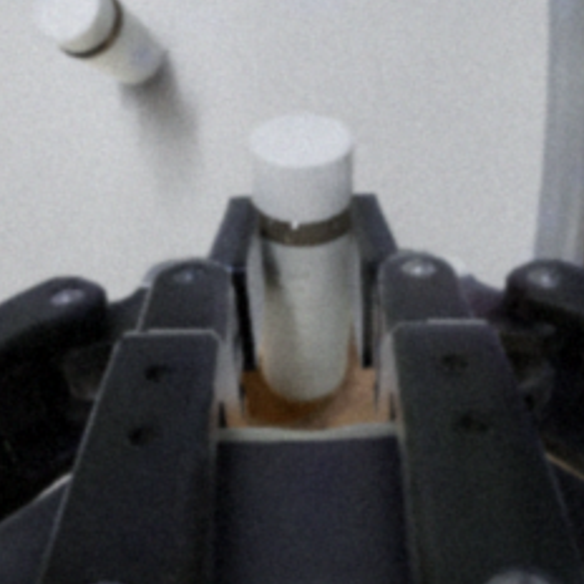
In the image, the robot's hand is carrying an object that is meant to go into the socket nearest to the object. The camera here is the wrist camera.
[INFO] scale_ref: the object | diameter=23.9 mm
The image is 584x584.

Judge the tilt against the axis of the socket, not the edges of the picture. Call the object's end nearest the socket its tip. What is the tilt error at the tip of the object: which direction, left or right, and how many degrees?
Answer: Right, 2°

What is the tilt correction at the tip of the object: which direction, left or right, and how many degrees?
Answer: Left, 2°

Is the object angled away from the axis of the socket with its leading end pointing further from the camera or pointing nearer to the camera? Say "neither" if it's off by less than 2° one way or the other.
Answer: further

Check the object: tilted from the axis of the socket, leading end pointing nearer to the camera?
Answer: no

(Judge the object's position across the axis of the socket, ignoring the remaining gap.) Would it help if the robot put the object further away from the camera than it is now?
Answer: No

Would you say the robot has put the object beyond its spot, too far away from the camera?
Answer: Yes

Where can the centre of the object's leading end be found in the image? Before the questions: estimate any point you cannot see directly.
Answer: x=304, y=372

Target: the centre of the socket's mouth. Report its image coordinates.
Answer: x=278, y=386

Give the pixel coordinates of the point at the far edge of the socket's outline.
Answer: x=279, y=352

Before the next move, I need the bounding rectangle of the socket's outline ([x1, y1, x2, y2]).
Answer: [231, 353, 324, 423]

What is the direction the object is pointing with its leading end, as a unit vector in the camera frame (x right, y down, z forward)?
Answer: [0.03, 0.81, 0.59]

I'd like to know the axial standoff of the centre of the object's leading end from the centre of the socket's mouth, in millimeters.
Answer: 2.0

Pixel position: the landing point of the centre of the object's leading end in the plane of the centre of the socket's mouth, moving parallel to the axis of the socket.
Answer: x=304, y=376
